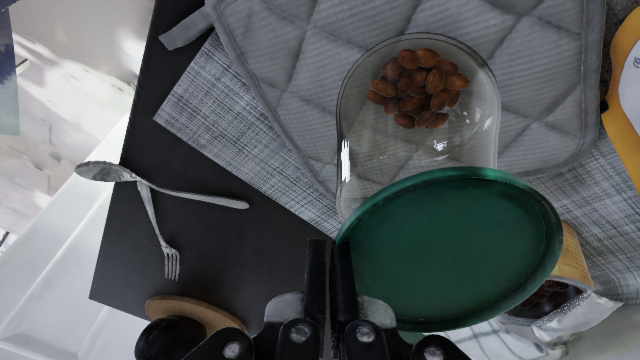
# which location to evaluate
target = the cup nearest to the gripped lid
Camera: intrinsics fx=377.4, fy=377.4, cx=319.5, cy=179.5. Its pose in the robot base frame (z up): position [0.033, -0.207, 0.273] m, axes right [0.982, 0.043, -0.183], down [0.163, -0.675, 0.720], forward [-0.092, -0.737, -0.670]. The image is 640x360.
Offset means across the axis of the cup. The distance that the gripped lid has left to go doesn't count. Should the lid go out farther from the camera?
No

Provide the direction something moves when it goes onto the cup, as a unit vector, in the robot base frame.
[0.00, 0.00, -1.00]

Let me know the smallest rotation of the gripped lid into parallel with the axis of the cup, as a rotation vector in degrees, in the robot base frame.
[11, -10, 0]

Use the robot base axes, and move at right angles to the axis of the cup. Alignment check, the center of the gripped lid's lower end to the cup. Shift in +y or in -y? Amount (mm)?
0.8 mm +y

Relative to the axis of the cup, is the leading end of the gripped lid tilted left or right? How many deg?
13° left

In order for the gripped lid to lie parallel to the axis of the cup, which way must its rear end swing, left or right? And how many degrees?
13° left

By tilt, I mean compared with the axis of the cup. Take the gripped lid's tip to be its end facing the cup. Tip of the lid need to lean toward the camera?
Yes

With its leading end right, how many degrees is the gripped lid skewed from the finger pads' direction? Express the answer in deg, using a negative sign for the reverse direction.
0

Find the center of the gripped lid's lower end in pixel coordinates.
(438, 257)

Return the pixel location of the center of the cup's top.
(411, 211)

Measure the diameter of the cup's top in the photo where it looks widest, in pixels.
160

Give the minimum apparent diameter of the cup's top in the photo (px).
100

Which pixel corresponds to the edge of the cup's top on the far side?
(413, 254)

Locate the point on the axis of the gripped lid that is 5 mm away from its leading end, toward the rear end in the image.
(442, 267)

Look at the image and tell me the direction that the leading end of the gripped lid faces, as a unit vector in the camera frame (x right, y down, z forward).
[-0.01, -0.60, 0.80]

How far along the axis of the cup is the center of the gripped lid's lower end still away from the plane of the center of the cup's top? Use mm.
21.2 mm

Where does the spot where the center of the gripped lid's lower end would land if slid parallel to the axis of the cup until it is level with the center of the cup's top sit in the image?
(437, 217)
